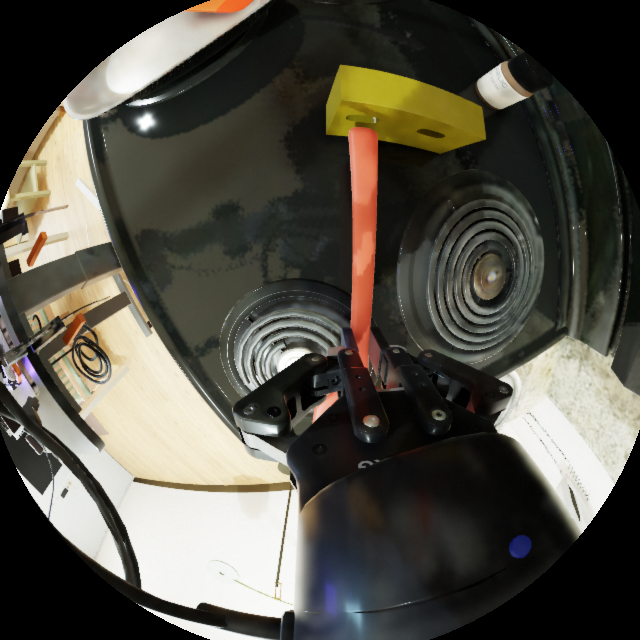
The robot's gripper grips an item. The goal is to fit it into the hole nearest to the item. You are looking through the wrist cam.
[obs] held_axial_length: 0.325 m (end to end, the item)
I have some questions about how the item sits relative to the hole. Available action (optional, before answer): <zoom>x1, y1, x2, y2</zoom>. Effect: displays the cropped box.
<zoom>290, 80, 450, 240</zoom>
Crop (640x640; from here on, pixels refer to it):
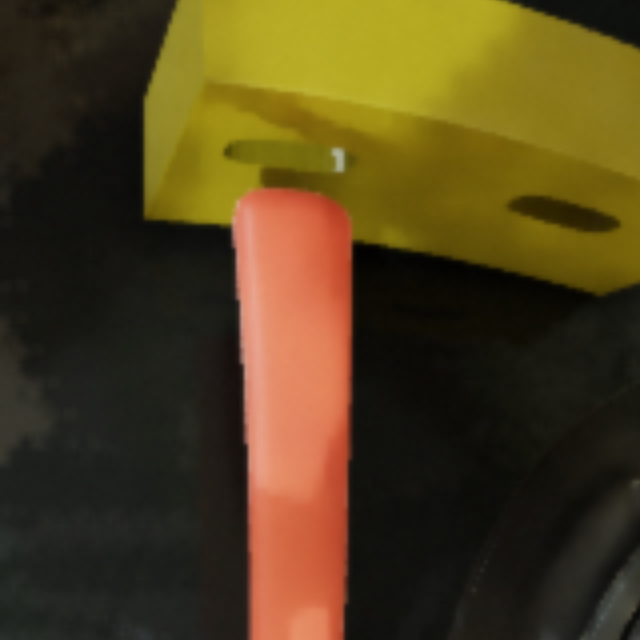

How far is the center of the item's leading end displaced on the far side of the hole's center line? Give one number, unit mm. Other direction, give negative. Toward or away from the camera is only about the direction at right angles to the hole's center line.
-2.4

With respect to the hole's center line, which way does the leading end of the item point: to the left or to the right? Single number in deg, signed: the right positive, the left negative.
-1

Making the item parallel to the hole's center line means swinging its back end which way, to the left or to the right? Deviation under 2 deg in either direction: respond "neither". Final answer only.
neither

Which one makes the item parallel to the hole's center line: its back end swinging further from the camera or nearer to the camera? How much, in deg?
Further, 3 deg

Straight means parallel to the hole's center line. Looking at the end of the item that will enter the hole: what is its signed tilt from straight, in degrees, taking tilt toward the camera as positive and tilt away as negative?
-3°

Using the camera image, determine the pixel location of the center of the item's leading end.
(291, 194)

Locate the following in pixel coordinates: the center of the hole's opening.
(291, 155)

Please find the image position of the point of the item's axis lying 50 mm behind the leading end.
(297, 457)

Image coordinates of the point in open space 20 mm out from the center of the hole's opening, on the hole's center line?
(293, 252)

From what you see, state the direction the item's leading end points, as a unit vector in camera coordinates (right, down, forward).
[0.00, -0.94, -0.34]

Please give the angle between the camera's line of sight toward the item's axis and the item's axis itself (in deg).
63 deg

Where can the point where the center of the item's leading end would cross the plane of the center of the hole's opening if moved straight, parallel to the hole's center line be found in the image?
(290, 150)
